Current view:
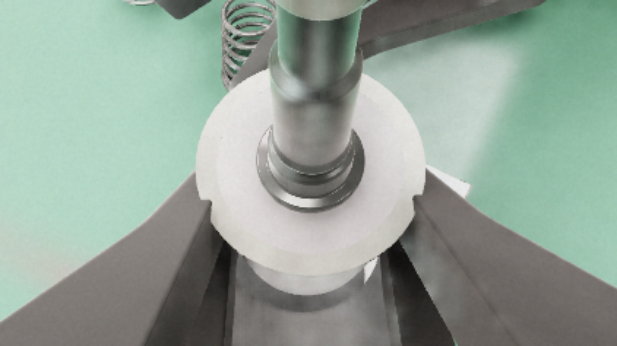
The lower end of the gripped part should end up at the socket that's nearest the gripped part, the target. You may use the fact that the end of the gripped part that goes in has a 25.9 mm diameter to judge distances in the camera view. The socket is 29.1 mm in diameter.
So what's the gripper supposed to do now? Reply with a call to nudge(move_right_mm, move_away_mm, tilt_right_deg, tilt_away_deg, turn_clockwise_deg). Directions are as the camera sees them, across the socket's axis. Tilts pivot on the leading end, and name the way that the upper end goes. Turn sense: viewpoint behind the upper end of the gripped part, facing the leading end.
nudge(-0.7, -0.1, 0, 2, 0)
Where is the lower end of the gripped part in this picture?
[306, 229]
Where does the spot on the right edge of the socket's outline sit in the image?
[380, 239]
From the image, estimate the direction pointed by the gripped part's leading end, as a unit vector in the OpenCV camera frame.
[0.01, 0.30, 0.95]
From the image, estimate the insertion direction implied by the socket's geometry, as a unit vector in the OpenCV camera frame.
[0.01, 0.34, 0.94]
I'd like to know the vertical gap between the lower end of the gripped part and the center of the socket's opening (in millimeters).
3.1 mm
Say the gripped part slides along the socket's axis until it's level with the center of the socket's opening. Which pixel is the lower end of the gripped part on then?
[306, 234]
